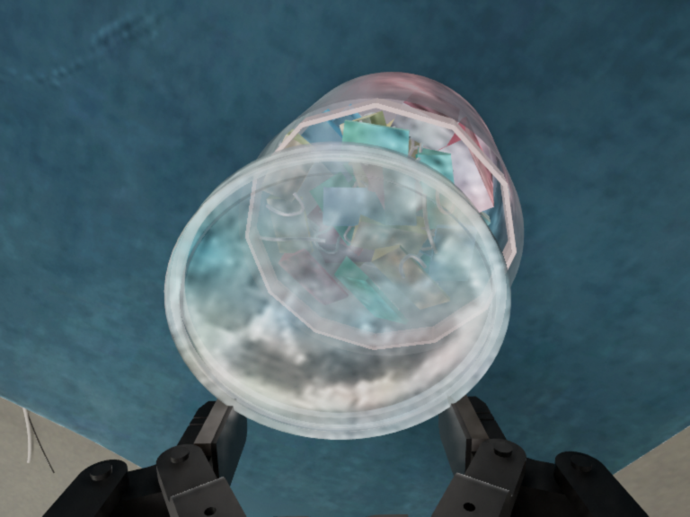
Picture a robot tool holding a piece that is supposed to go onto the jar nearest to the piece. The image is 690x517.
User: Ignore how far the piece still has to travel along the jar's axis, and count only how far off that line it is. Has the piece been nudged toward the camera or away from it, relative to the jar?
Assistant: Away from it
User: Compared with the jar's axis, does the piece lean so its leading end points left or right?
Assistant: left
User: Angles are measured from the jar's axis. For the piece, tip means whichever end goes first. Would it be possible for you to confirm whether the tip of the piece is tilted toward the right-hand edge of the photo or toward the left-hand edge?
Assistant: It is tilted toward the left-hand edge.
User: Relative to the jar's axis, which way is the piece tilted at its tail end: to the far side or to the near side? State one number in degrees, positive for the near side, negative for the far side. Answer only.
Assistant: 2
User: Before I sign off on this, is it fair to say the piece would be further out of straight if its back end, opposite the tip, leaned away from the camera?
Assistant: No
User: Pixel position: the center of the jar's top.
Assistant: (374, 244)
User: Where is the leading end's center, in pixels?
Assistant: (338, 300)
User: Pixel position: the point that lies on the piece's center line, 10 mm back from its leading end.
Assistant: (337, 318)
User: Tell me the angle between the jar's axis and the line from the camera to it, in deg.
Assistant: 28°
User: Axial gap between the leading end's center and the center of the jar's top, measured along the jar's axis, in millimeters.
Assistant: 21.0 mm
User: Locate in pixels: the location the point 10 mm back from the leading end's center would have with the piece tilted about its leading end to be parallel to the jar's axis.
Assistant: (332, 318)
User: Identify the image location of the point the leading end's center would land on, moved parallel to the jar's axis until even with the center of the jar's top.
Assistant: (348, 267)
